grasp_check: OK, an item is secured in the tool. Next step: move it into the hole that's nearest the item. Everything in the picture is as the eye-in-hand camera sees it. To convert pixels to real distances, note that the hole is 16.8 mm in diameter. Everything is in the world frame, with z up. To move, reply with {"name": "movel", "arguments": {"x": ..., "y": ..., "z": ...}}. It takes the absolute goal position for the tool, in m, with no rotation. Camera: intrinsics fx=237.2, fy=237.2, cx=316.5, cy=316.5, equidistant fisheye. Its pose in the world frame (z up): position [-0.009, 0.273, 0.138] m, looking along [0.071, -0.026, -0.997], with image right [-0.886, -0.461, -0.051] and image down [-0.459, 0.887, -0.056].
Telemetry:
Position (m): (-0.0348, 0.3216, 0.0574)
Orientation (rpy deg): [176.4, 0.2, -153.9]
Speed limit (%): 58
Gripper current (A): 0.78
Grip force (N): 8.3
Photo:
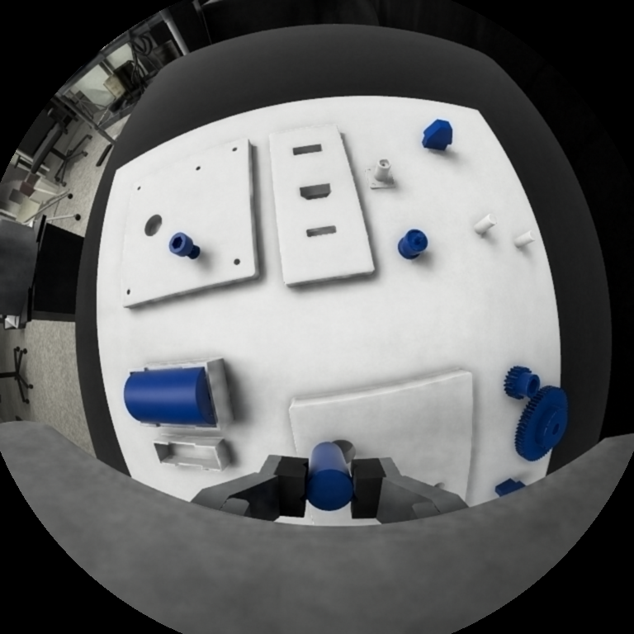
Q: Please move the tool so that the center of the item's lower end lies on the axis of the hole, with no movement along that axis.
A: {"name": "movel", "arguments": {"x": -0.0420, "y": 0.3196, "z": 0.0574}}
